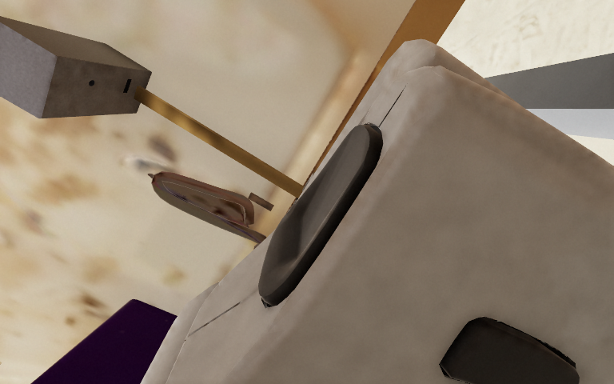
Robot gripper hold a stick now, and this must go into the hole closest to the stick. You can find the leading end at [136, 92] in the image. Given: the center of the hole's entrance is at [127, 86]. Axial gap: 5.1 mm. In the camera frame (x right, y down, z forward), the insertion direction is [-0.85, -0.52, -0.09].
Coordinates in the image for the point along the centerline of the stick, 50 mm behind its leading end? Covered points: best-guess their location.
[203, 132]
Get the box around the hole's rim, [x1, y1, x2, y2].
[123, 78, 131, 92]
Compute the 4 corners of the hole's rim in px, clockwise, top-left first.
[127, 78], [131, 79], [127, 92], [123, 92]
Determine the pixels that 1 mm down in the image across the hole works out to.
1.5
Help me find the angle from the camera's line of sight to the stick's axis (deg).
60 degrees
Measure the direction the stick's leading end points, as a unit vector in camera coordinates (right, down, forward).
[-0.85, -0.52, -0.08]
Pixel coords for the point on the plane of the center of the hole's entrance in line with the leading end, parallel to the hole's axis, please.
[129, 88]
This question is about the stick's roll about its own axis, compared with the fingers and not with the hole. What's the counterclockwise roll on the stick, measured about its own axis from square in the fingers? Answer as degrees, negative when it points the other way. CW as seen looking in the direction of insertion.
2
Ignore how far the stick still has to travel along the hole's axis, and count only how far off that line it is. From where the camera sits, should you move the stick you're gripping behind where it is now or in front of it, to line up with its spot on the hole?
In front
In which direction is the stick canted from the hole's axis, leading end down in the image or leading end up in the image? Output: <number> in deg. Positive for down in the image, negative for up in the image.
0
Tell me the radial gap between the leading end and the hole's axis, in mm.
3 mm
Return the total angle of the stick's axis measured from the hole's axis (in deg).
1 degree
